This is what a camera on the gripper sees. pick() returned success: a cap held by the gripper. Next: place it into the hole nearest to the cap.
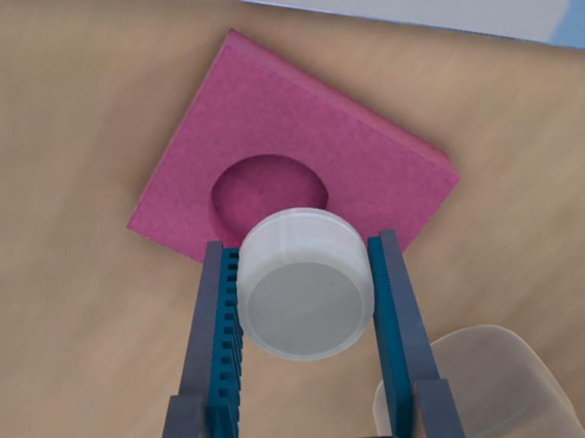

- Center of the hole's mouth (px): (269, 210)
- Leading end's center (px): (302, 259)
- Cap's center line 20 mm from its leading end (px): (304, 305)
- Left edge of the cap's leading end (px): (240, 260)
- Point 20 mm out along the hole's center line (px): (268, 246)
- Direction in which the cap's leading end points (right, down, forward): [-0.01, -0.48, 0.88]
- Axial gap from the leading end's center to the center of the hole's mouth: 24 mm
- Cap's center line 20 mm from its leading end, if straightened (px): (304, 305)
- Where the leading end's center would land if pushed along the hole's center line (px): (300, 216)

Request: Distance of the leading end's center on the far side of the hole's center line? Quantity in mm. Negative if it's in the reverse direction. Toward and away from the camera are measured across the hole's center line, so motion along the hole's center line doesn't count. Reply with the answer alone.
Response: +2

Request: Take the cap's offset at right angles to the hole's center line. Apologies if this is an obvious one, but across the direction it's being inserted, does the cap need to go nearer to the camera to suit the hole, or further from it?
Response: nearer

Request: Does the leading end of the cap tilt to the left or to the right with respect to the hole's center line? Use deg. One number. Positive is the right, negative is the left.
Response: 0

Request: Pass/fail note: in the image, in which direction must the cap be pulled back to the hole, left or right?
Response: Left

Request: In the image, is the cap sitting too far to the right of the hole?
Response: Yes
